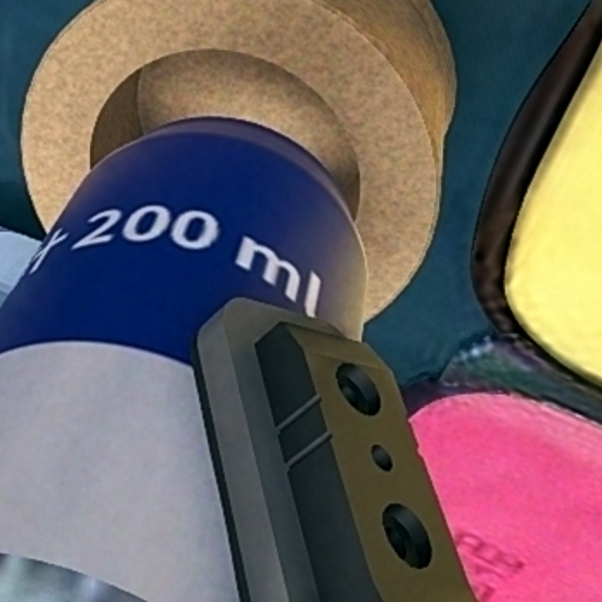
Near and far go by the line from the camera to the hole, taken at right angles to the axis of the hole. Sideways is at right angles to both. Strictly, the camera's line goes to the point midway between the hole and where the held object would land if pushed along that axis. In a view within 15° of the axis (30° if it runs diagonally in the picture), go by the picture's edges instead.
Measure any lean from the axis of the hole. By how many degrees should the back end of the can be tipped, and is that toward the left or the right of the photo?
2°, toward the left.

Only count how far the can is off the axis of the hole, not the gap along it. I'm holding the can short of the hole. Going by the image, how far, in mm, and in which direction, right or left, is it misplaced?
4.9 mm, right

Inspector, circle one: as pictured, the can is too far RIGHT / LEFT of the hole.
Right

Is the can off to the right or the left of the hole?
It's off to the right.

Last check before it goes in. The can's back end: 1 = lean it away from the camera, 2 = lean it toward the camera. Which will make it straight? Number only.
2

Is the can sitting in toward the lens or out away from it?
out

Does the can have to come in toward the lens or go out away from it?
in
